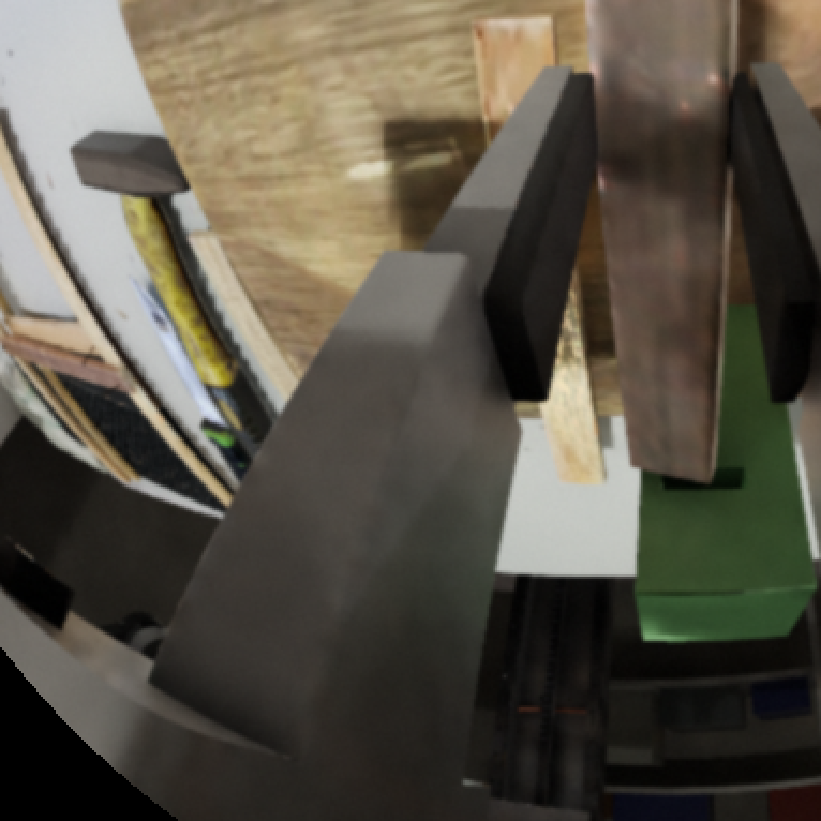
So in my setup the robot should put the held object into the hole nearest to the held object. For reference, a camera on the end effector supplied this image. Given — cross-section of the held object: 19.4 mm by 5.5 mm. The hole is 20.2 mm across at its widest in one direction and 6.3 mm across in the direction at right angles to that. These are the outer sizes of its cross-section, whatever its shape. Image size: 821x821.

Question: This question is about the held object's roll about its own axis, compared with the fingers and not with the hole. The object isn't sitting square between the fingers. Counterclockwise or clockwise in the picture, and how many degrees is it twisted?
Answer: Clockwise, 16°

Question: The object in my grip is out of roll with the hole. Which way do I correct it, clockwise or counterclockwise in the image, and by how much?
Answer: Counterclockwise, by 15°.

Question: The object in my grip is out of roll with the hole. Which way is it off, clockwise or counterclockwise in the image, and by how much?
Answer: Clockwise, by 15°.

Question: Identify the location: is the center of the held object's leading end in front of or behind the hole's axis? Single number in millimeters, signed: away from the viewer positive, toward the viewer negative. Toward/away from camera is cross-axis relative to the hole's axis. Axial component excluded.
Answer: +0.6

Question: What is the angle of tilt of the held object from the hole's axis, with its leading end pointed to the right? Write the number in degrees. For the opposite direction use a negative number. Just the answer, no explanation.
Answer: +1

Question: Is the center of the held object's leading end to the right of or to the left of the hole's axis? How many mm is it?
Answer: 7.4 mm left

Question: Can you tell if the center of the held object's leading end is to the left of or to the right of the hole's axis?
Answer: Left
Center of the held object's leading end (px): (672, 467)
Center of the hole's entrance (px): (703, 478)
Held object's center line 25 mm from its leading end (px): (670, 406)
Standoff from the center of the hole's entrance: 4.2 mm
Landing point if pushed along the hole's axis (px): (672, 475)
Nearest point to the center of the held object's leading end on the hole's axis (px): (704, 470)
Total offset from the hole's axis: 7.5 mm
